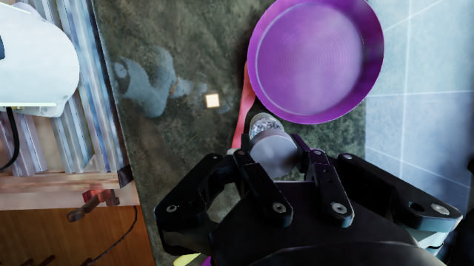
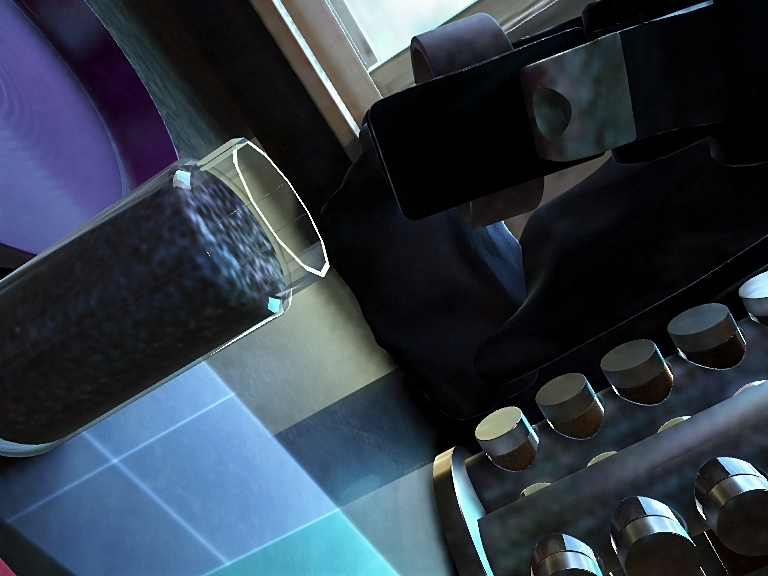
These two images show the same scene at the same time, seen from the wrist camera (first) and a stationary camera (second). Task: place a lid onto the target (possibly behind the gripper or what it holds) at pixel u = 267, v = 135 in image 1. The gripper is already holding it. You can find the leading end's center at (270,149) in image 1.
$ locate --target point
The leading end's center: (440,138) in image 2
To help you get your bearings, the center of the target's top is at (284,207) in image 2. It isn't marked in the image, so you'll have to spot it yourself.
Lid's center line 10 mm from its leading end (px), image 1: (272,155)
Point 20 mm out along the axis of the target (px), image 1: (269,139)
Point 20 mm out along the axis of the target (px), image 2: (357,161)
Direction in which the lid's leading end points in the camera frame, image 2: [-0.95, 0.32, 0.05]
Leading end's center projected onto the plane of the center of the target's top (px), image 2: (297,227)
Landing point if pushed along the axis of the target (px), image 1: (267,140)
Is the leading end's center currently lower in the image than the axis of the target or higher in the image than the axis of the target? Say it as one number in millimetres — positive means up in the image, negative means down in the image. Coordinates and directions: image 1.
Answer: -5
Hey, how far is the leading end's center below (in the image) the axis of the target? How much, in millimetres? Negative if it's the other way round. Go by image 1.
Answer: 5
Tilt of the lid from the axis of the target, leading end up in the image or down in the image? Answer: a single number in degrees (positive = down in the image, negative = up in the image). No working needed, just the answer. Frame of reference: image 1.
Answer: -13
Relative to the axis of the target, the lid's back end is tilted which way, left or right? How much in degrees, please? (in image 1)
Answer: Right, 4 degrees
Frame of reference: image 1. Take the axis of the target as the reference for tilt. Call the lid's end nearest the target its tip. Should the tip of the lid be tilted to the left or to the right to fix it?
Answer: The tip should be tilted to the right.
